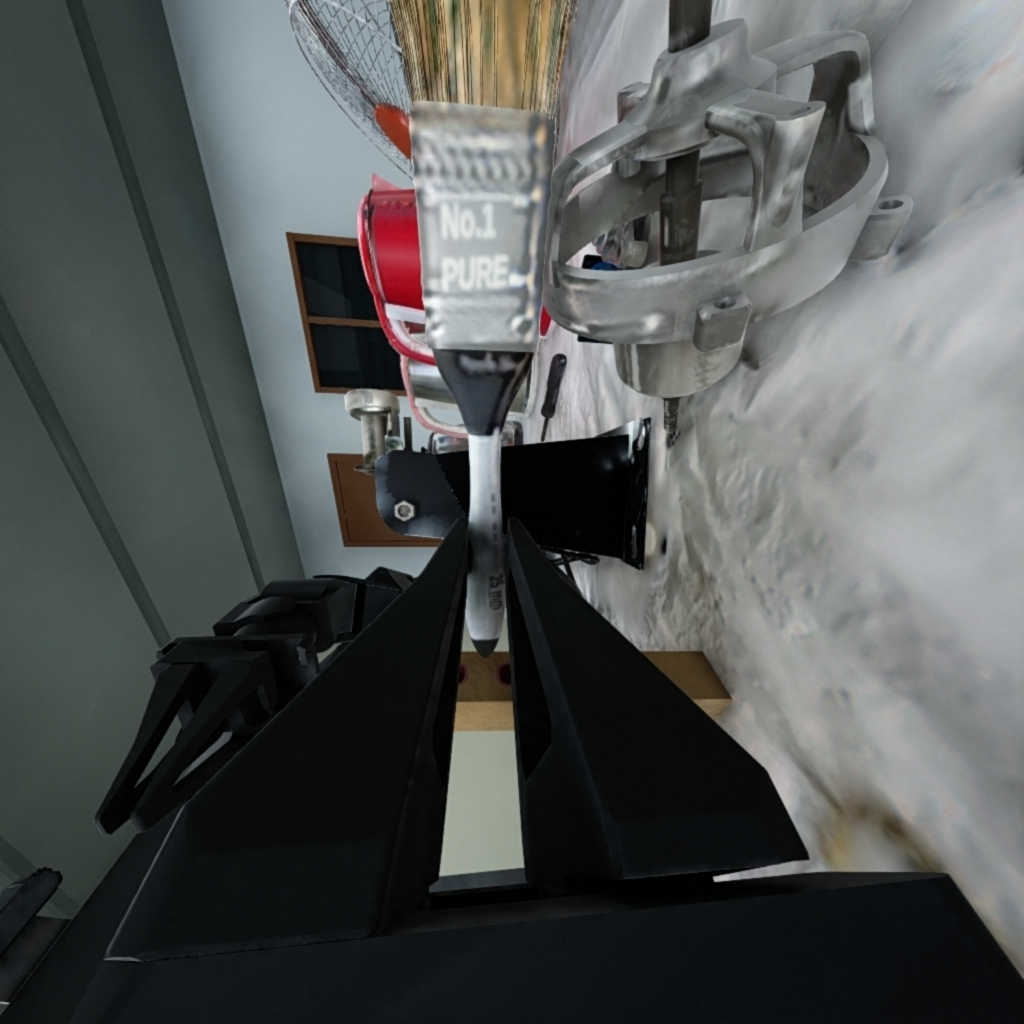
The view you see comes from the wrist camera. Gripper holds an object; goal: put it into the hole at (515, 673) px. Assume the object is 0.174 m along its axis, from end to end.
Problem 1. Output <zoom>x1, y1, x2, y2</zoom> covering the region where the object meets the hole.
<zoom>420, 560, 570, 710</zoom>
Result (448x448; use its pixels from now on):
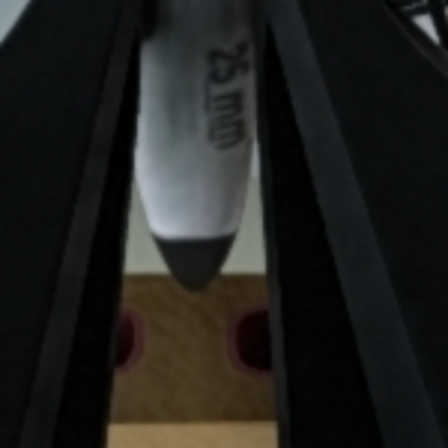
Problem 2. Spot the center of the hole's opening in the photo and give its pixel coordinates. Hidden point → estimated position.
(286, 339)
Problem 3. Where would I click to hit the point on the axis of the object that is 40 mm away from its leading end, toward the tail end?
(187, 59)
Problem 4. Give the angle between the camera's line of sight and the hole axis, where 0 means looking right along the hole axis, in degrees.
33 degrees
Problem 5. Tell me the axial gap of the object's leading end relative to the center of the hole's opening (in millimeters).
7.3 mm
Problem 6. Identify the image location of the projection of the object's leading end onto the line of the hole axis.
(289, 306)
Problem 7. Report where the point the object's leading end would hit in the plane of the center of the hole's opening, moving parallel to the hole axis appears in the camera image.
(195, 314)
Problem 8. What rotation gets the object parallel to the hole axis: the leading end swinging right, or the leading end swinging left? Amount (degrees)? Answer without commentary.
Left, 2 degrees
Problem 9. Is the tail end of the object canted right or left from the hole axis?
Left
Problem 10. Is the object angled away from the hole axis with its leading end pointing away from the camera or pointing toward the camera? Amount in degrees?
0 degrees
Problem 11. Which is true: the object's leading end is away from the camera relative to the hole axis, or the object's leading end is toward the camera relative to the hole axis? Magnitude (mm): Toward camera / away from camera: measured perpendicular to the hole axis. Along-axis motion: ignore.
Away, 2.8 mm
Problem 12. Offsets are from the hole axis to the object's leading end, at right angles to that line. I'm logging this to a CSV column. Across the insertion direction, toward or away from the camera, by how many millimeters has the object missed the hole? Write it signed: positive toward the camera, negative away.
-2.8
